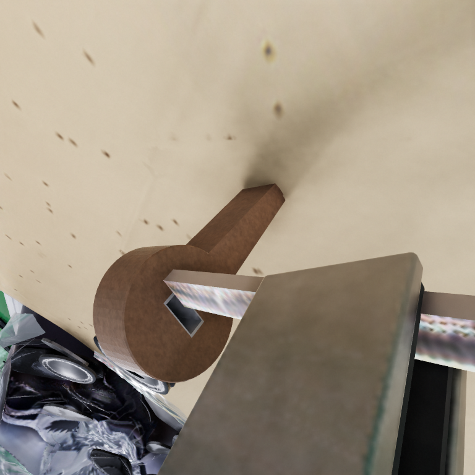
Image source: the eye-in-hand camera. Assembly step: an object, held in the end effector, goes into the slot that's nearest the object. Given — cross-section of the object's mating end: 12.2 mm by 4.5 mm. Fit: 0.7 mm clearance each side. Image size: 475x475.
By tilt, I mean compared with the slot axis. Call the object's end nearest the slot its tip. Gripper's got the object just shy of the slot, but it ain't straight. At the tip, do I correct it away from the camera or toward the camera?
Toward

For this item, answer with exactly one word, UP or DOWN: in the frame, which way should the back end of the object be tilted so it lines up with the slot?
UP

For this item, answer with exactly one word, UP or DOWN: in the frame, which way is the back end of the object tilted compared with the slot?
DOWN

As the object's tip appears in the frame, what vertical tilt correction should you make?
Tip tilted down

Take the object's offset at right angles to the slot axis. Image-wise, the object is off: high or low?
High

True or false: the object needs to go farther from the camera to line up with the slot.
True

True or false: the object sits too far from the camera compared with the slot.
False
